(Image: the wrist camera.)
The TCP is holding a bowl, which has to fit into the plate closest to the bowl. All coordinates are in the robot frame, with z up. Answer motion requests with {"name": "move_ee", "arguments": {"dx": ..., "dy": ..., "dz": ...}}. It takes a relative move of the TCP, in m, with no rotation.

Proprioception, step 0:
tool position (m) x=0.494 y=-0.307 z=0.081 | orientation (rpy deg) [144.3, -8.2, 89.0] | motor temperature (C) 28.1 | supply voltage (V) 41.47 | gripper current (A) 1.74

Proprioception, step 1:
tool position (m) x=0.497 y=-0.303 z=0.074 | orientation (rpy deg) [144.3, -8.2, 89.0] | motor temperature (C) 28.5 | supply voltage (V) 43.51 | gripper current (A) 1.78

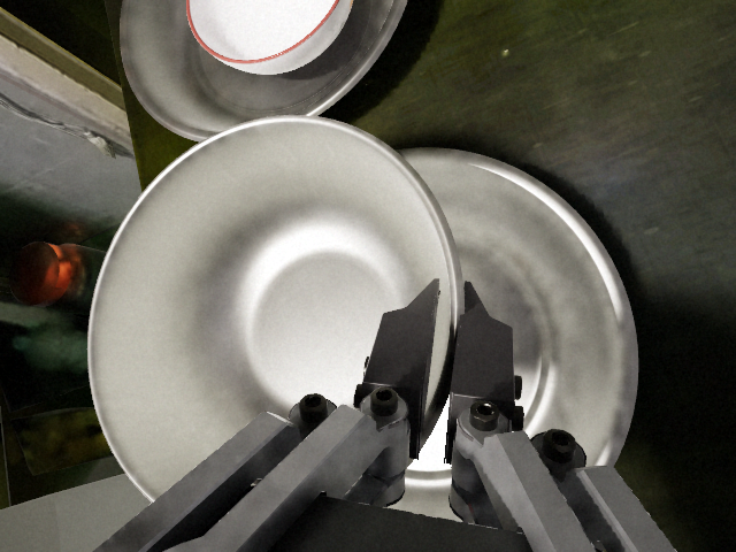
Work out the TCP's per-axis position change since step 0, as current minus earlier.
x=0.003 y=0.004 z=-0.007

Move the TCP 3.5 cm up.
{"name": "move_ee", "arguments": {"dx": 0.000, "dy": 0.000, "dz": 0.035}}
